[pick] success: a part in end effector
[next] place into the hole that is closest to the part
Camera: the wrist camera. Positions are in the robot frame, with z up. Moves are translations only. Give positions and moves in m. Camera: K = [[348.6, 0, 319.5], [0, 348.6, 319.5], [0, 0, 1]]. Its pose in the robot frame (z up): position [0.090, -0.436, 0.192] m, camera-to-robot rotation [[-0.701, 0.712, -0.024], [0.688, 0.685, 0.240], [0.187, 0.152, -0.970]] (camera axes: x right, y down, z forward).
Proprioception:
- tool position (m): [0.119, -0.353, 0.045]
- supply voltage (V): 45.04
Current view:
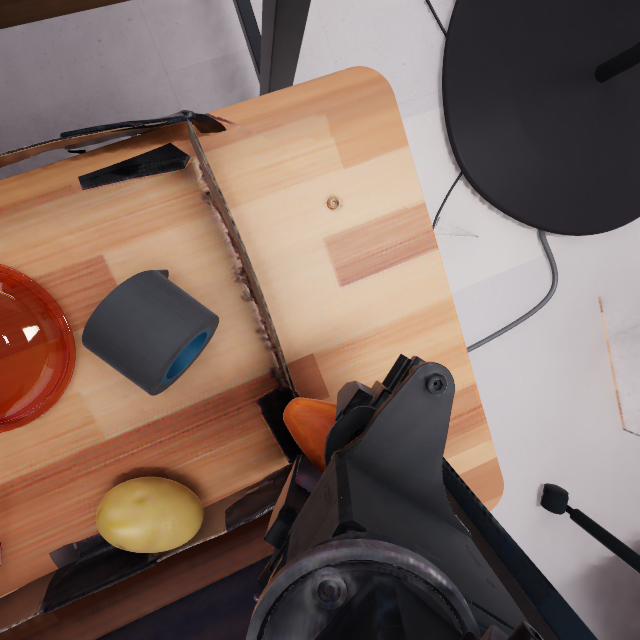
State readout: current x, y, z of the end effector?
[0.119, -0.353, 0.045]
